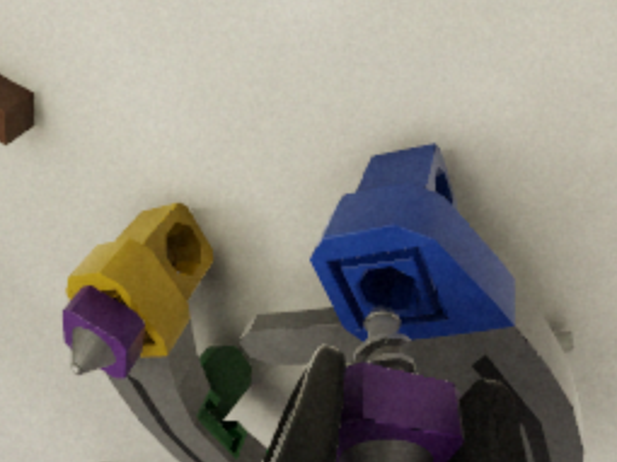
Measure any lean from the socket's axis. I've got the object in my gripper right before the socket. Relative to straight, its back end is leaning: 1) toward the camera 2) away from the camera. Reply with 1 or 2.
1
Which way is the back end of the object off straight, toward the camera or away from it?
Toward the camera, by 4°.
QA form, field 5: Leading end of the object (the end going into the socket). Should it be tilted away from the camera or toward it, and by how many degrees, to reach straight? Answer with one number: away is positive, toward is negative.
-4°
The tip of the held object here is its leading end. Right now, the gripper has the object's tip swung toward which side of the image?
Left
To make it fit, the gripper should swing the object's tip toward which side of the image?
Right
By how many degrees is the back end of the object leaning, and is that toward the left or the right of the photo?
11°, toward the right.
